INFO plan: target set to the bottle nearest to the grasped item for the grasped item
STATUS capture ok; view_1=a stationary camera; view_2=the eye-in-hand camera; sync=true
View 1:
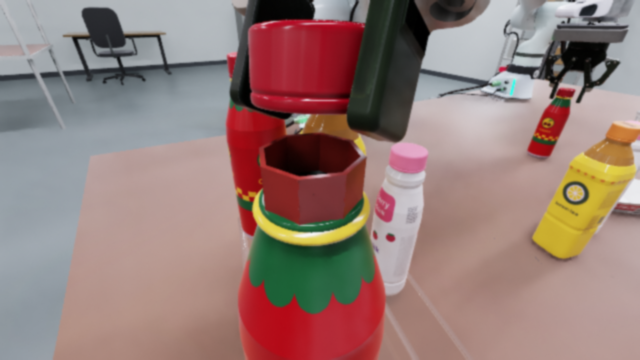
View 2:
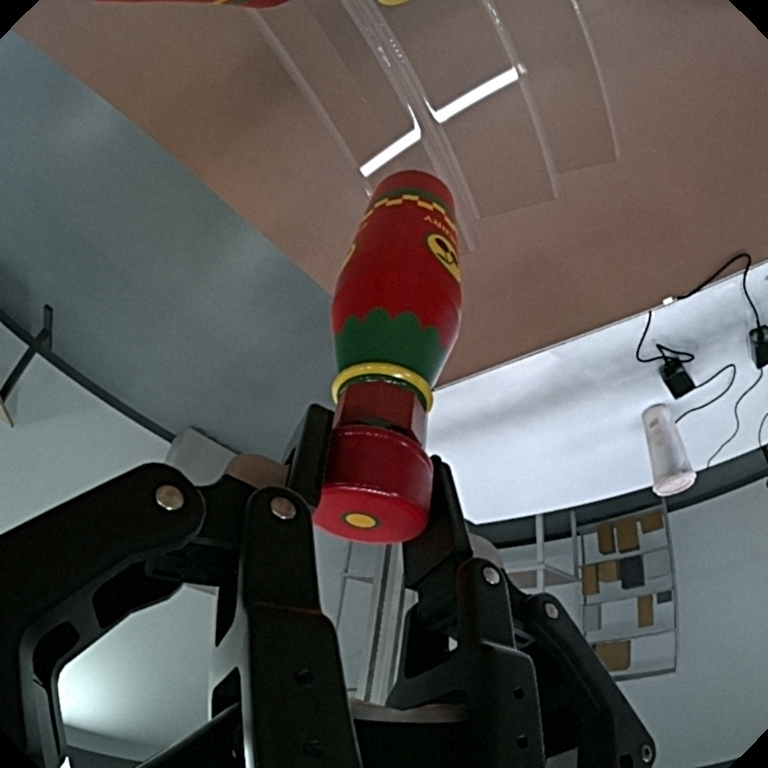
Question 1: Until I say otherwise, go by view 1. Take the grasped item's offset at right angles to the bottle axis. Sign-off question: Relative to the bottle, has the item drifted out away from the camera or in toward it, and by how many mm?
Out away from the camera, 6.6 mm

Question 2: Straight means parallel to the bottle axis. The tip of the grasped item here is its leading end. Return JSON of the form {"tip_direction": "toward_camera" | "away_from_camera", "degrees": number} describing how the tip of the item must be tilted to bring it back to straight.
{"tip_direction": "away_from_camera", "degrees": 9}

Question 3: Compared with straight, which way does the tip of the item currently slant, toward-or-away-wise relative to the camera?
Toward the camera

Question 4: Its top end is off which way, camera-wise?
Away from the camera.

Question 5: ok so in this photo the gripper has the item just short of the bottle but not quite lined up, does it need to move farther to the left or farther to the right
farther to the left
